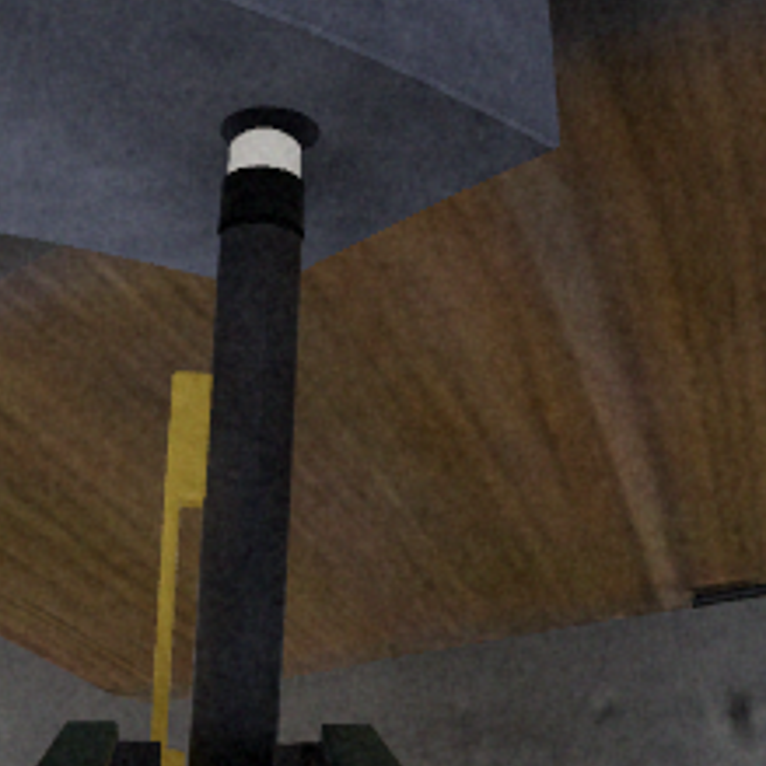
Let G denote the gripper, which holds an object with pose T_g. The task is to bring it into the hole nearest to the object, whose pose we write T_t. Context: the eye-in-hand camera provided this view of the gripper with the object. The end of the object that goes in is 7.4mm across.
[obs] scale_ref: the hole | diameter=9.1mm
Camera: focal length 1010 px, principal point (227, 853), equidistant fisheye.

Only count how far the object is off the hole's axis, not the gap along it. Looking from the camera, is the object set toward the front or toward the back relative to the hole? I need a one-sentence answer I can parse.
It is set toward the front.
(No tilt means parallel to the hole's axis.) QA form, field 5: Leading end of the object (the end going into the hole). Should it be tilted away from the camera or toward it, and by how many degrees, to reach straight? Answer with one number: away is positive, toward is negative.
-3°
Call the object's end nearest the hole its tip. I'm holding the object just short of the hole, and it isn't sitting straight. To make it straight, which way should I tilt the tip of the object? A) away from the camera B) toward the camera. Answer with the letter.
B
